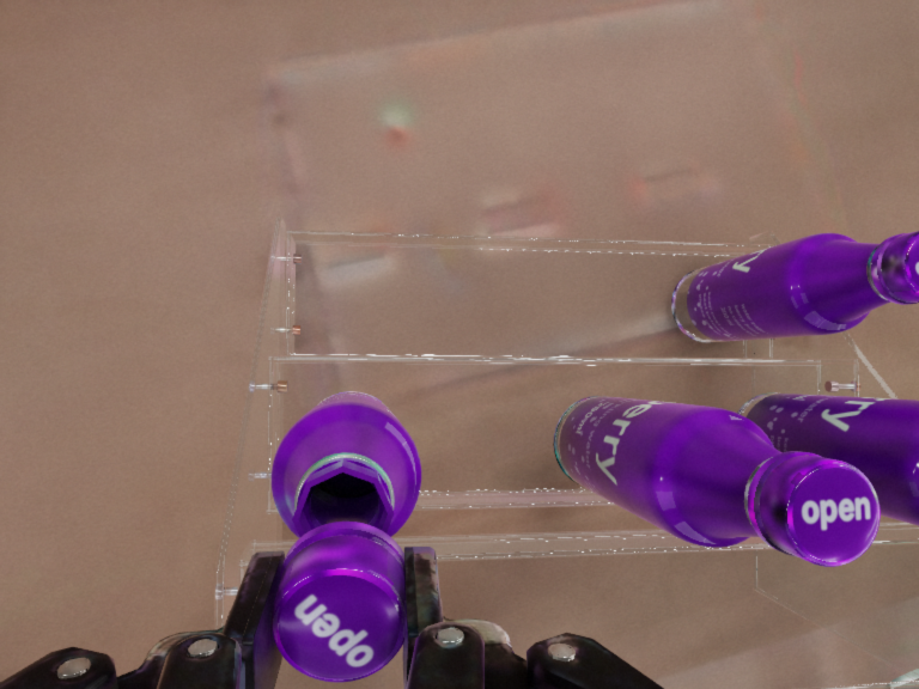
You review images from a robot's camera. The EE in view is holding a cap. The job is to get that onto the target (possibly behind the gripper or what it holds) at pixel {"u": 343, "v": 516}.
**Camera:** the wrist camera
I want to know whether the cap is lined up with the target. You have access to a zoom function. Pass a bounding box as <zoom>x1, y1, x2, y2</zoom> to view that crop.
<zoom>160, 329, 520, 689</zoom>
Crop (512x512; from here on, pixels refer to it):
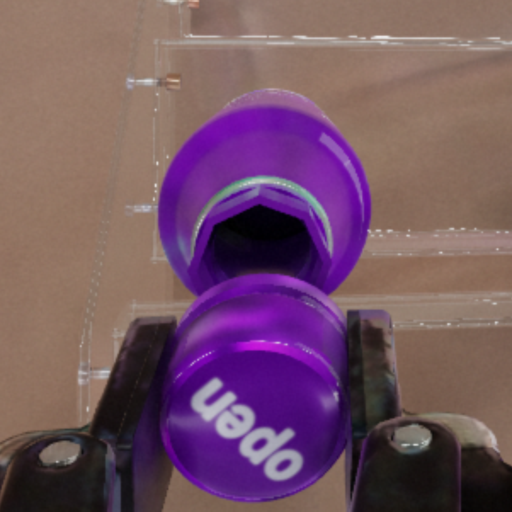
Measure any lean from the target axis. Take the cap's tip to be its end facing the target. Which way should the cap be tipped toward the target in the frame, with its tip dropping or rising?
dropping
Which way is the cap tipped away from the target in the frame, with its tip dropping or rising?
rising
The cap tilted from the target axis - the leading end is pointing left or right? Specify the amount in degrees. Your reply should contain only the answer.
Right, 3°
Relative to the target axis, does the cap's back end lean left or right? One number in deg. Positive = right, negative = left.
-3
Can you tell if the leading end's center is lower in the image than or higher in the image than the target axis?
Lower
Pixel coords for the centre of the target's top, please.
(261, 267)
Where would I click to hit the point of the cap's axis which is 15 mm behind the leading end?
(256, 415)
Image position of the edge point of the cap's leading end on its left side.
(170, 357)
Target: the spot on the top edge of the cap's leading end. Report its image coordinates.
(262, 273)
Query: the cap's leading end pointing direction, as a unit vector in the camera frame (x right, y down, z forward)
[-0.08, -0.25, 0.96]
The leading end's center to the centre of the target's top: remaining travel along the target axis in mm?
Hard to tell when looking along the axis: about 2 to 20 mm. A look from the side would help.
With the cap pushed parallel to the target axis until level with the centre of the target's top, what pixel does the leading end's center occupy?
(264, 339)
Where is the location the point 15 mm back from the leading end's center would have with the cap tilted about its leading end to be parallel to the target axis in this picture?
(261, 386)
